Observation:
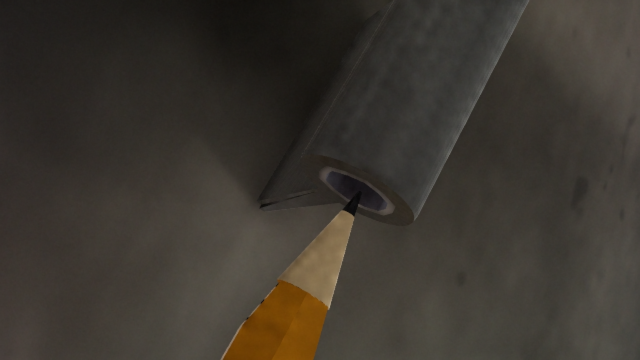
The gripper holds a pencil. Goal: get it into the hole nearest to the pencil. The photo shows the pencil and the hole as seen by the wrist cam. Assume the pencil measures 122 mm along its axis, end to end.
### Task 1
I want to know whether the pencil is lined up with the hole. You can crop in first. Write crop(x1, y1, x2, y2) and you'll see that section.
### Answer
crop(190, 40, 510, 360)
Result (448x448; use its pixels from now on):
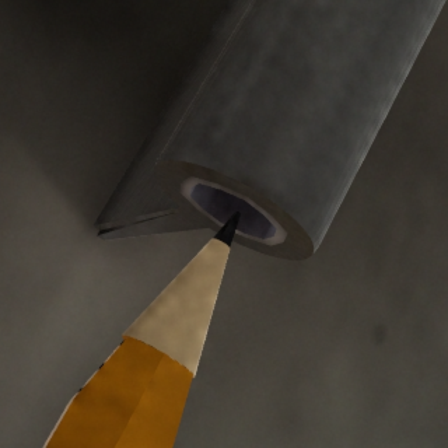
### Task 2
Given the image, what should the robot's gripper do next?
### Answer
Shift the pencil 4 mm farther from the camera. Then push it straight in.
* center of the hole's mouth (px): (232, 212)
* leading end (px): (238, 212)
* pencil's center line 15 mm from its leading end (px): (126, 412)
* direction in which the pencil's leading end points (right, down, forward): [0.48, -0.83, 0.29]
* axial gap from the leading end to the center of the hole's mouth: 1 mm
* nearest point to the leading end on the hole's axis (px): (225, 223)
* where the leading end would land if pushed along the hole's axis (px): (245, 200)
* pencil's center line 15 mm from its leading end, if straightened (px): (127, 413)
